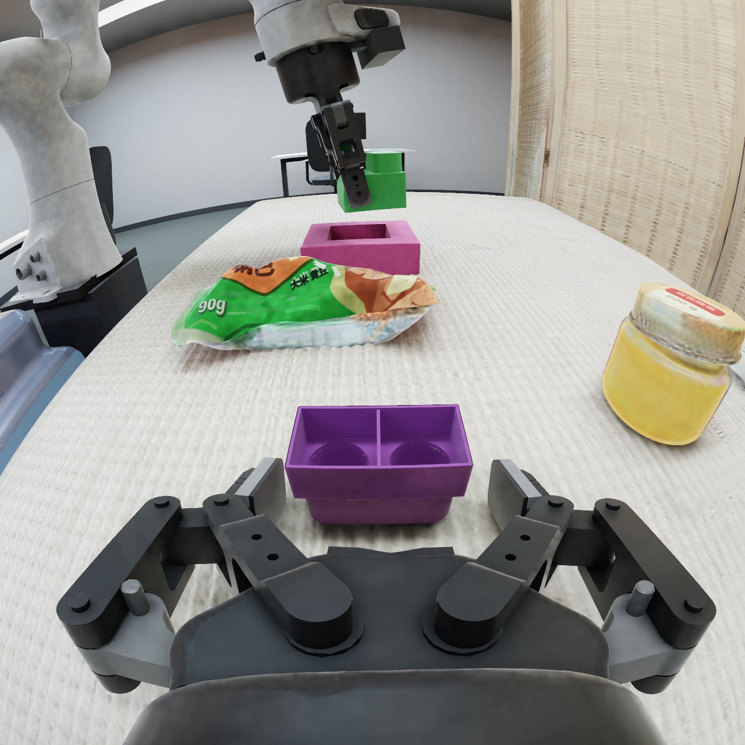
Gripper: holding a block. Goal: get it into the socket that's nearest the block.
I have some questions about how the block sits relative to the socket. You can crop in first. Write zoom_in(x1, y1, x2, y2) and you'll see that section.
zoom_in(290, 110, 450, 270)
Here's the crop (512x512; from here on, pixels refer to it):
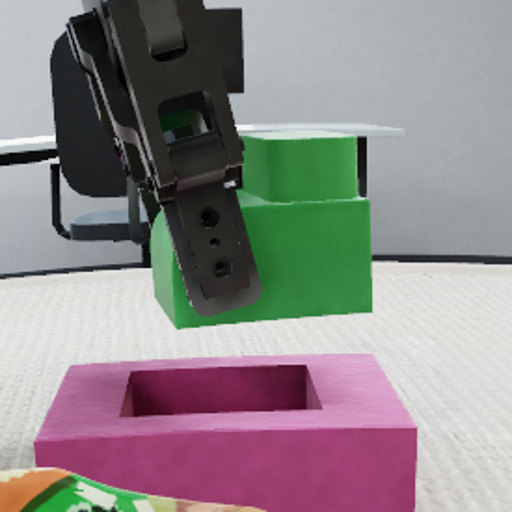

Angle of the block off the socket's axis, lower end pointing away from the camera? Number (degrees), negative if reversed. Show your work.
If it were straight, the block would be seen about 80° from end-on
It's seen about 79° from end-on
Its tail end leans 80 - 79 = 1° towards the camera, so its lower end points away from the camera
Final answer: 1

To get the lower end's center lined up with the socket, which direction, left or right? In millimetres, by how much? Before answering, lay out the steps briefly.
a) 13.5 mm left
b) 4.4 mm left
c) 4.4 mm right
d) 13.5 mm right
Lower end at [257, 303], socket at [219, 388]
Gap along the axis ≈ 29.3 mm
Pushed straight in, it lands at [258, 384]
Its miss has a component of 39.3 px right
Scale that way ≈ 2.92 px/mm
Offset = 39.3 / 2.92 = 13.5 mm
Final answer: a

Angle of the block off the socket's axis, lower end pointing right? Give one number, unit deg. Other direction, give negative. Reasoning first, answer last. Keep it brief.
Lower end at [257, 303]
50 mm back along its center line: [248, 159]
If it were straight, that would be at [254, 158]
The difference has a component of 5.5 px left
At about 3.09 px/mm, that's 5.5 / 3.09 = 1.8 mm
Its tail end leans asin(1.8 / 50) = 2° that way, so its lower end points right
Final answer: 2

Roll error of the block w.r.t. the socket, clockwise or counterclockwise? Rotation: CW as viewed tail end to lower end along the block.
counterclockwise

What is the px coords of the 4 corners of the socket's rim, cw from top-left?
[130, 371], [306, 364], [323, 410], [118, 417]

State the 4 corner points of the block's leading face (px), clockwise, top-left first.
[154, 297], [325, 281], [373, 312], [176, 329]

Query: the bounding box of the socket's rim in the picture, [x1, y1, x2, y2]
[118, 364, 323, 417]

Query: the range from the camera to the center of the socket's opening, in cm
41.0 cm
